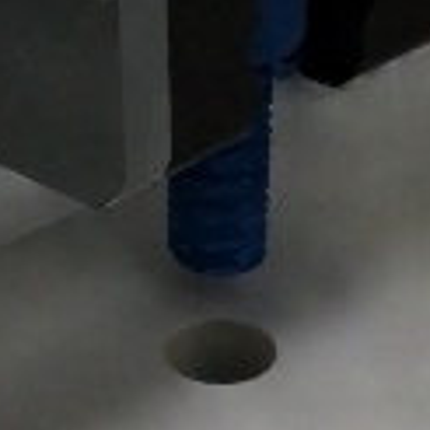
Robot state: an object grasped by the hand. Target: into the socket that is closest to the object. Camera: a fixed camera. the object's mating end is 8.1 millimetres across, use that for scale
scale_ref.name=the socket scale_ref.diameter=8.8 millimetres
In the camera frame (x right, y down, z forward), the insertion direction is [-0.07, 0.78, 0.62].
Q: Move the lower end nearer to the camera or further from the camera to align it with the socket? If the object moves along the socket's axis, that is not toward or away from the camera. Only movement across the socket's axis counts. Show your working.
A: Lower end at (216, 249), socket at (219, 349)
Gap along the axis ≈ 2.9 mm
Pushed straight in, it lands at (216, 279)
Its miss has a component of 70.1 px further from the camera
Scale that way ≈ 6.95 px/mm
Offset = 70.1 / 6.95 = 10.1 mm
So: Nearer
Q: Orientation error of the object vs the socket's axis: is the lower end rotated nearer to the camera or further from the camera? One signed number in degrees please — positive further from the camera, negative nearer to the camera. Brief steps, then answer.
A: If it were straight, the object would be seen about 57° from end-on
It's seen about 58° from end-on
Its rear end leans 58 - 57 = 1° further from the camera, so its lower end points nearer to the camera
So: -1
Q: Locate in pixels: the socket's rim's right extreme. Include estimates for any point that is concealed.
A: (275, 351)
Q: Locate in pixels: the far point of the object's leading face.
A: (217, 223)
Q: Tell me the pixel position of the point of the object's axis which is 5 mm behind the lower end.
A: (218, 197)
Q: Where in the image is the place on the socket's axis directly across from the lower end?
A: (220, 319)
